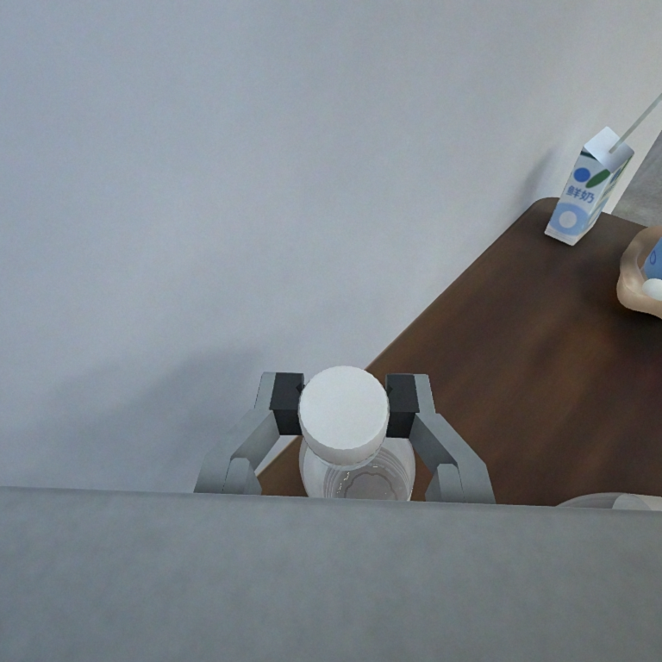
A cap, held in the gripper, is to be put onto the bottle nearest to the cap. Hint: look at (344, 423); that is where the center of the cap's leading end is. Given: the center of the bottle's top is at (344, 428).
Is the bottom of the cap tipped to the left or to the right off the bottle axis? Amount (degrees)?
Left, 5.6 degrees
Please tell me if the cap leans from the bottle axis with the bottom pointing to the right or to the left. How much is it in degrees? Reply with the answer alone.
Left, 5.6 degrees
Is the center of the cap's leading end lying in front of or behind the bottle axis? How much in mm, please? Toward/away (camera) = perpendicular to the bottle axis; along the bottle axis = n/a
In front, 4.5 mm
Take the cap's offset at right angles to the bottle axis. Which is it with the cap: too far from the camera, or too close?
Too close to the camera, 4.5 mm.
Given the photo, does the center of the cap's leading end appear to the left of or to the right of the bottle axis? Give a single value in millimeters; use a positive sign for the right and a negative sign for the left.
0.4
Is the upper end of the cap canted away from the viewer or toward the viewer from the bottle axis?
Toward
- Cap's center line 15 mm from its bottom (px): (343, 408)
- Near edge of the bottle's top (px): (358, 466)
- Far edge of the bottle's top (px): (332, 394)
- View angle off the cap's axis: 18.9 degrees
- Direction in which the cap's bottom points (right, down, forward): [0.05, 0.56, 0.83]
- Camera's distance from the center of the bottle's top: 15.2 cm
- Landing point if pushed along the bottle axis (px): (349, 438)
